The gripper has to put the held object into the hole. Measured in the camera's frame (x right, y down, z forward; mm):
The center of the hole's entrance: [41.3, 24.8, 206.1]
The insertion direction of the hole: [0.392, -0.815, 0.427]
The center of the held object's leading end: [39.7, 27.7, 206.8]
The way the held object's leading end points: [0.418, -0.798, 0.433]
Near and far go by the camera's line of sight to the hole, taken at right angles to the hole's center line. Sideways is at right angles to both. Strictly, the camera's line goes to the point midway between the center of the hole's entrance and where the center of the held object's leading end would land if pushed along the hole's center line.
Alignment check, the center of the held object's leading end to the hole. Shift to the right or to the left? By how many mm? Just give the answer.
right, 0.6 mm
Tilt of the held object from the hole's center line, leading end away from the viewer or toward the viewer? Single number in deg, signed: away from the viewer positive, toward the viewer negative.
1
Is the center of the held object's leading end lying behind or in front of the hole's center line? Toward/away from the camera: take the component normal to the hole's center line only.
behind
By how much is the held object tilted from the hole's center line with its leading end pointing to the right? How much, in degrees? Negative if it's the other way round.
2
